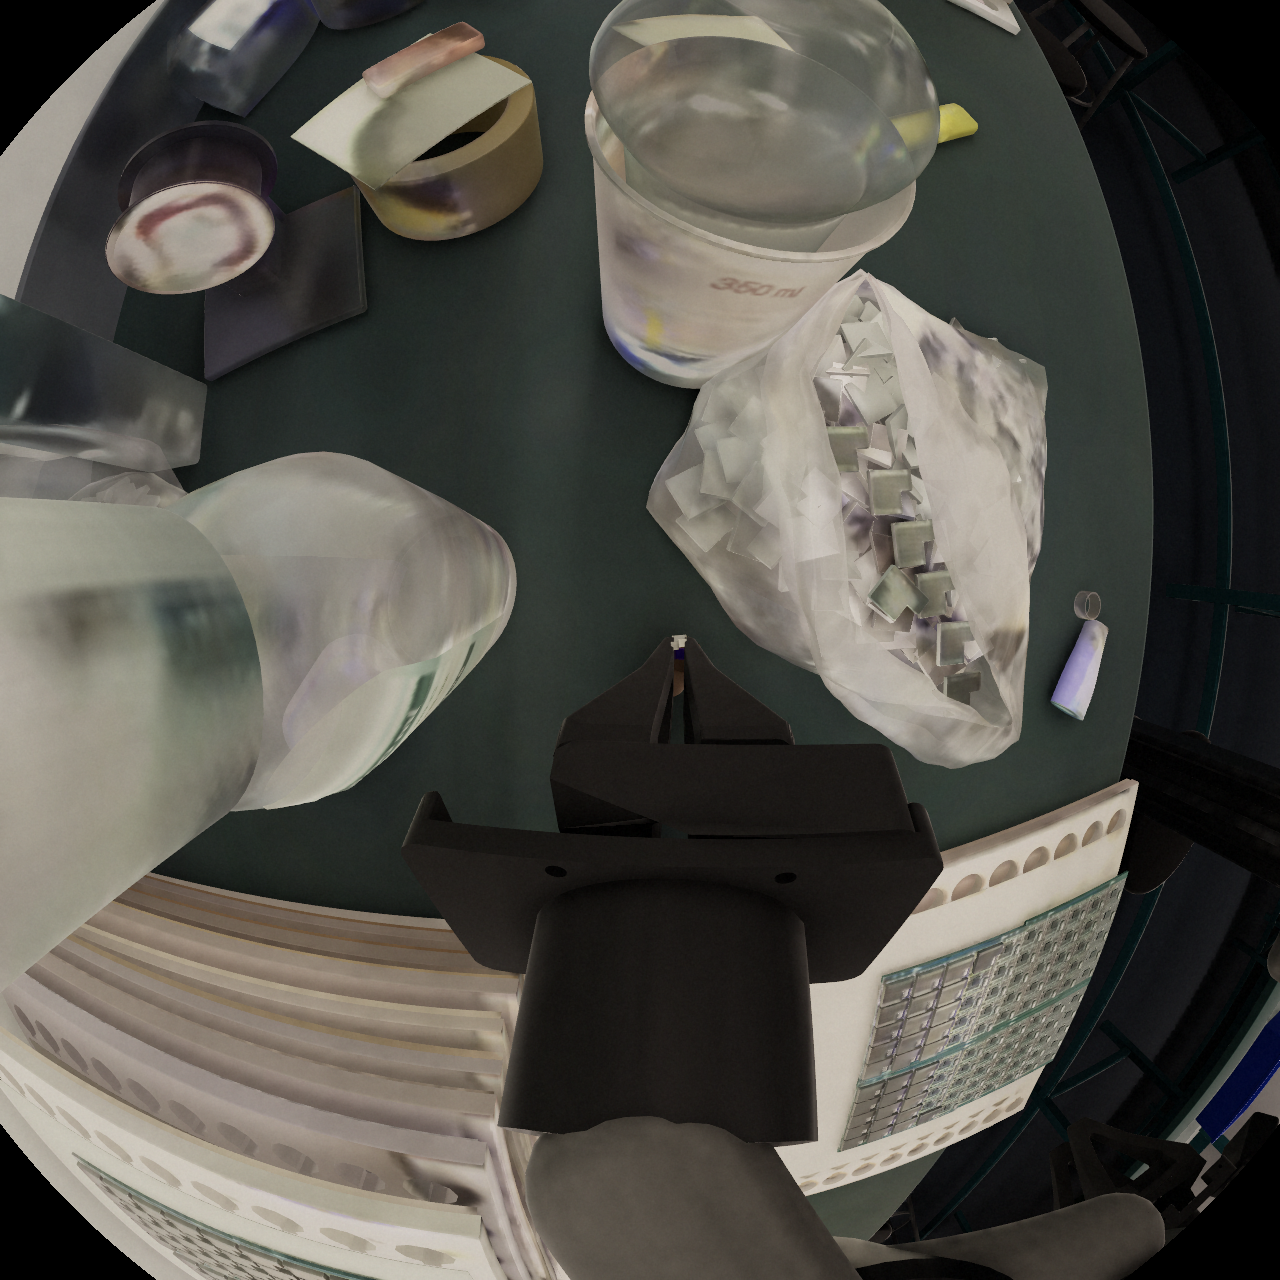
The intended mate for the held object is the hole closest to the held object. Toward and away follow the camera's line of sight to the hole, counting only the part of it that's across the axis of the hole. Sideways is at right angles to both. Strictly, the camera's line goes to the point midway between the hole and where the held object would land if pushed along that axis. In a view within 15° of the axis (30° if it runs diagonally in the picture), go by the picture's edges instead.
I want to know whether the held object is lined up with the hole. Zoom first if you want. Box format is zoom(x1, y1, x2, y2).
zoom(610, 590, 710, 690)
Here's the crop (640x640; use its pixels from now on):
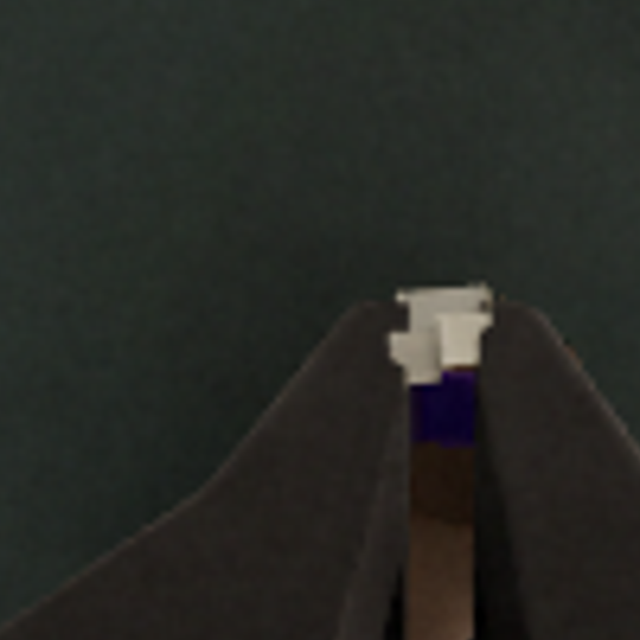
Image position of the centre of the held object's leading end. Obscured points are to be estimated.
(444, 312)
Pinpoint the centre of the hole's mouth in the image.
(473, 410)
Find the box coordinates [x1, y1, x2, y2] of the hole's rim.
[421, 377, 526, 442]
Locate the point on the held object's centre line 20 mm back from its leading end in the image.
(441, 354)
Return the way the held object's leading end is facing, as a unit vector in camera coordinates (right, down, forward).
[0.08, -0.10, 0.99]
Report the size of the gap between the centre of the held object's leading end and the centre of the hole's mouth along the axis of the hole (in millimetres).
7.2 mm
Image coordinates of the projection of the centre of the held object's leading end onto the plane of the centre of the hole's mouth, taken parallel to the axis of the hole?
(422, 357)
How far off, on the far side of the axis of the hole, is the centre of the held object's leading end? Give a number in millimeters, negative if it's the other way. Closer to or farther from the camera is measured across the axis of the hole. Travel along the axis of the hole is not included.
1.4
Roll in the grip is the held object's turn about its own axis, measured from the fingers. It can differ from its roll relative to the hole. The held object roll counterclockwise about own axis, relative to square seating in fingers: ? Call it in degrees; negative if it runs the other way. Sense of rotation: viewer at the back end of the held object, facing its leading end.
6
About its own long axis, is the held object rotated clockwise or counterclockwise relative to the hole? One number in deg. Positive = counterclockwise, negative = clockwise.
7
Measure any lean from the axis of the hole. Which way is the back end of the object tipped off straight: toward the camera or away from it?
The back end is tipped toward the camera.
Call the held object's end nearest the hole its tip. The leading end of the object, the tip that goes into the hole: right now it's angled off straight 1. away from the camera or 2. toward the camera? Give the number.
1
